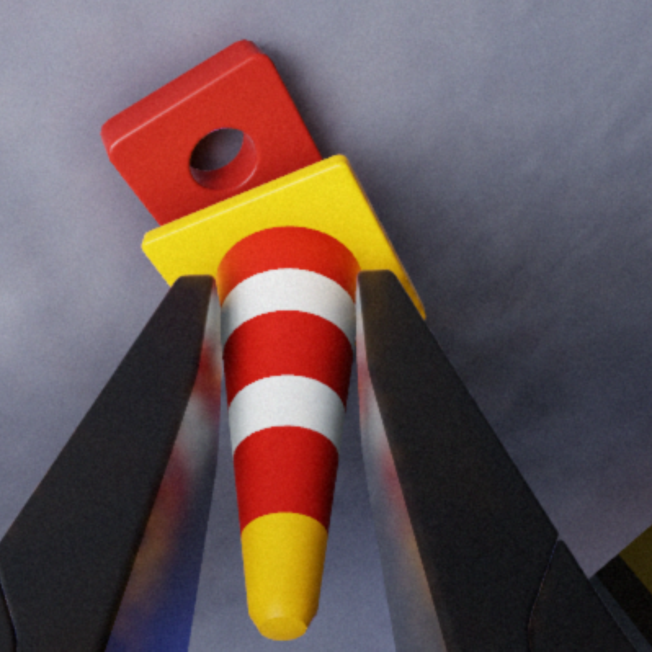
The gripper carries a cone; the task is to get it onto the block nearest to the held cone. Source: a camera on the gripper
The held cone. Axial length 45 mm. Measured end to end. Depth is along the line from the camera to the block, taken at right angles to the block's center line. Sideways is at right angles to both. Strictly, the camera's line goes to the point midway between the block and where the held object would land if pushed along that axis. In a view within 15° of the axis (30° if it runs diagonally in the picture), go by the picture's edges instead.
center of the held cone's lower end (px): [289, 272]
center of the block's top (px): [254, 209]
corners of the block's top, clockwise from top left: [98, 153], [264, 48], [373, 251], [246, 337]
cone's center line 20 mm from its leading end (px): [287, 391]
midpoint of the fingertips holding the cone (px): [279, 300]
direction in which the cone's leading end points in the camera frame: [-0.03, -0.54, 0.84]
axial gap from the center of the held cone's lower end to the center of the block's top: 16 mm
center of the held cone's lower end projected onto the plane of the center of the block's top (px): [249, 211]
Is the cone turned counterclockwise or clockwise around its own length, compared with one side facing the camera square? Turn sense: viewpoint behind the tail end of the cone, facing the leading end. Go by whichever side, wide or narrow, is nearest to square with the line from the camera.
counterclockwise
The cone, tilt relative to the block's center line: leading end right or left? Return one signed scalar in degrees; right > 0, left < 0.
21
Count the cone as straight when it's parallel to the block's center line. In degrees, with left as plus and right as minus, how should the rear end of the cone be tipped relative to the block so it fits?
-21°
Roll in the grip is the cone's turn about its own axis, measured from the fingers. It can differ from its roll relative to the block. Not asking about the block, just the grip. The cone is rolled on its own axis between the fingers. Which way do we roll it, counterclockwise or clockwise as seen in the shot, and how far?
Clockwise, 24°
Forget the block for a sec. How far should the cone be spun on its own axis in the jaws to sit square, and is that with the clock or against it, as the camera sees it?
24 degrees with the clock
